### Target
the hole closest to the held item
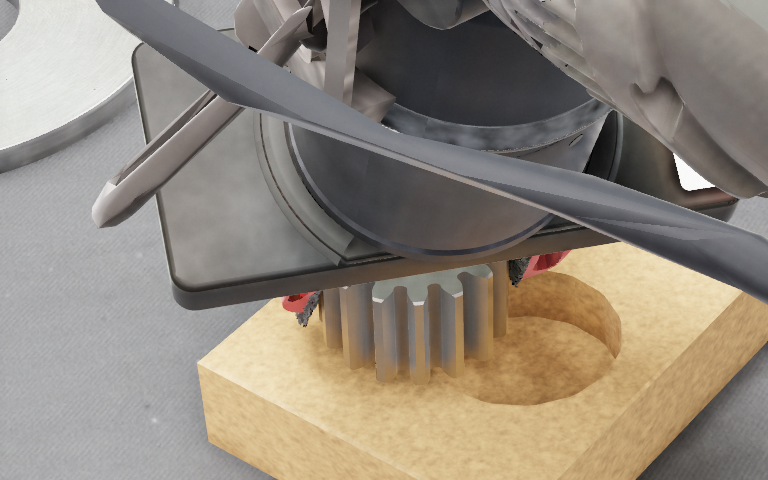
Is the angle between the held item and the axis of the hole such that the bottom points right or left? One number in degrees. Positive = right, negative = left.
-1

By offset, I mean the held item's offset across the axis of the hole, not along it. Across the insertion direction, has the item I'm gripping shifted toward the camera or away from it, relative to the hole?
It has shifted toward the camera.

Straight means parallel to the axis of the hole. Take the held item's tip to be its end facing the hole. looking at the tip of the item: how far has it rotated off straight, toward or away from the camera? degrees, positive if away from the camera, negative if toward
+2°

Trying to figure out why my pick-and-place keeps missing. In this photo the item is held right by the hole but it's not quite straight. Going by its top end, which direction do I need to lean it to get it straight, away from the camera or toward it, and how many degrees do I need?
Away from the camera, 2°
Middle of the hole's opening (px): (520, 334)
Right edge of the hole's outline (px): (622, 329)
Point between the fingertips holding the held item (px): (409, 286)
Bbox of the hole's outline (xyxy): [419, 268, 622, 405]
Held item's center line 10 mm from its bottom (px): (413, 286)
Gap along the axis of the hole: 7.9 mm

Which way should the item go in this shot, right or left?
It should go right.

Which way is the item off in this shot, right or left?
It's off to the left.
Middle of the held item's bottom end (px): (414, 318)
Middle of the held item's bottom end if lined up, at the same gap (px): (519, 308)
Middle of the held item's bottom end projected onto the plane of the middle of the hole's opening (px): (416, 344)
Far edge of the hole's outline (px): (515, 267)
